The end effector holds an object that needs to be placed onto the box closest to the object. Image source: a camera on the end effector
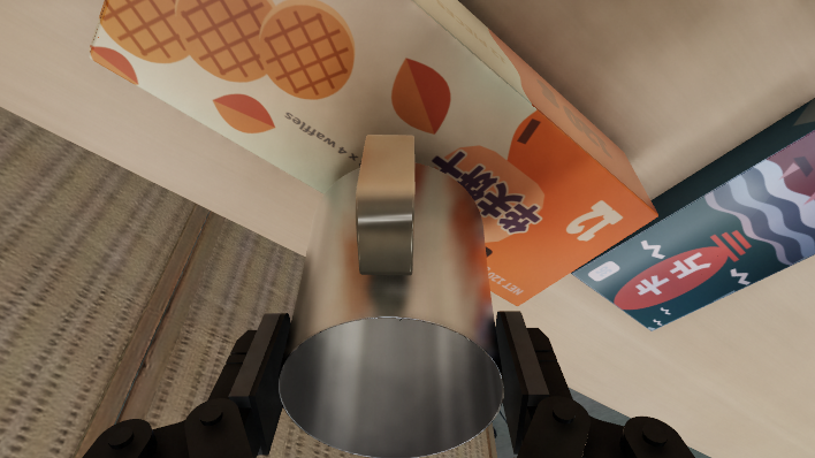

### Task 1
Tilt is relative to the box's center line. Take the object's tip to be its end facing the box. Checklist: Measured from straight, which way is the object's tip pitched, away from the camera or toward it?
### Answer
The tip is pitched 9° away from the camera.
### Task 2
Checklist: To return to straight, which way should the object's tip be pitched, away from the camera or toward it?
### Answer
The tip should be pitched 9° toward the camera.
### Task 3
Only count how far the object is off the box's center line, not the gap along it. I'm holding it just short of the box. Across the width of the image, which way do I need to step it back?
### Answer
To the right.
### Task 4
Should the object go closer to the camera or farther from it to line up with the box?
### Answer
Closer
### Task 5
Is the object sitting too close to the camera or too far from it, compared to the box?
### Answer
Too far
